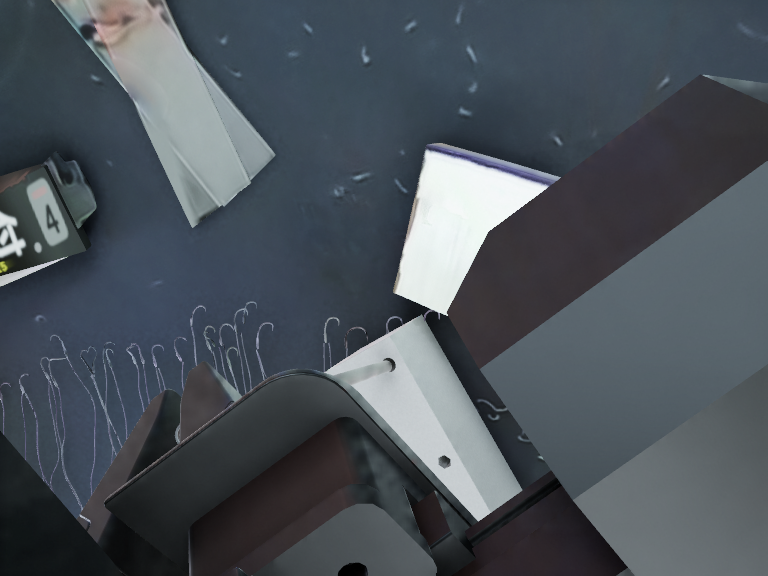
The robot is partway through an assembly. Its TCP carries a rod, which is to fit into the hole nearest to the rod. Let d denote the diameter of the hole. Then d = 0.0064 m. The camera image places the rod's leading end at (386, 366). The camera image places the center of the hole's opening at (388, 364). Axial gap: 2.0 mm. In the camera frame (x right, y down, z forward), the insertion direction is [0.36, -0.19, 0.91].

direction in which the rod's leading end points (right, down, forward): [0.15, 0.03, 0.99]
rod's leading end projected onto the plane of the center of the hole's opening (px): (388, 365)
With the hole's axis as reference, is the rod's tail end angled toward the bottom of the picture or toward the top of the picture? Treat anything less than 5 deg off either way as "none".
up
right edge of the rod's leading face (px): (392, 366)
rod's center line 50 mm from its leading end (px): (366, 373)
